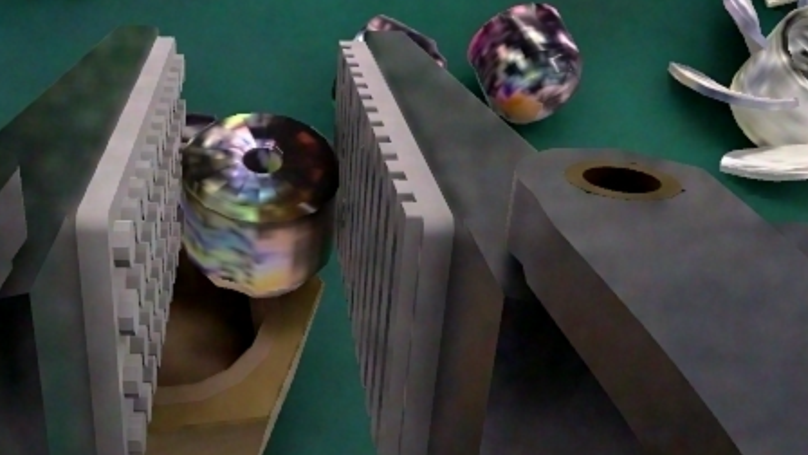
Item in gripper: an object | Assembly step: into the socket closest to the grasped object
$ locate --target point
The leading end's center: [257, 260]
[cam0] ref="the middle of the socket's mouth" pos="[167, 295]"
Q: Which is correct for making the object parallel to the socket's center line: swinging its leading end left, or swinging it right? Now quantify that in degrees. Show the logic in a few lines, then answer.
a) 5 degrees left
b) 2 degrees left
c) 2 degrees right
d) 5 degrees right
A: Leading end at [257, 260]
10 mm back along its center line: [260, 202]
If it were straight, that would be at [265, 217]
The difference has a component of 6.4 px left
At about 8.43 px/mm, that's 6.4 / 8.43 = 0.8 mm
Its rear end leans asin(0.8 / 10) = 5° that way, so its leading end points right
Answer: a
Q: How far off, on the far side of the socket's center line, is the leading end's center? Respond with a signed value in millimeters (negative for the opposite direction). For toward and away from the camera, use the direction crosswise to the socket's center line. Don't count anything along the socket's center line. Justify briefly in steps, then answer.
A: Leading end at [257, 260], socket at [167, 295]
Gap along the axis ≈ 2.8 mm
Pushed straight in, it lands at [255, 271]
Its miss has a component of 33.1 px away from the camera
Scale that way ≈ 6.78 px/mm
Offset = 33.1 / 6.78 = 4.9 mm
Answer: 4.9
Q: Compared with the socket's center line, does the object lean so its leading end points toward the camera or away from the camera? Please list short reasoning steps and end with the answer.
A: Leading end at [257, 260]
10 mm back along its center line: [260, 202]
If it were straight, that would be at [265, 217]
The difference has a component of 14.6 px away from the camera
At about 7.01 px/mm, that's 14.6 / 7.01 = 2.1 mm
Its rear end leans asin(2.1 / 10) = 12° that way, so its leading end points toward the camera
Answer: Toward
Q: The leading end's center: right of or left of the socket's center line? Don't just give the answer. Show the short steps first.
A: Leading end at [257, 260], socket at [167, 295]
Gap along the axis ≈ 2.8 mm
Pushed straight in, it lands at [255, 271]
Its miss has a component of 84.6 px right
Scale that way ≈ 7.81 px/mm
Offset = 84.6 / 7.81 = 10.8 mm
Answer: Right
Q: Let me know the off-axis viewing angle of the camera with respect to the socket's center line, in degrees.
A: 28 degrees
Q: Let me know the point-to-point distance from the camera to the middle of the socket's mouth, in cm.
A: 11.4 cm
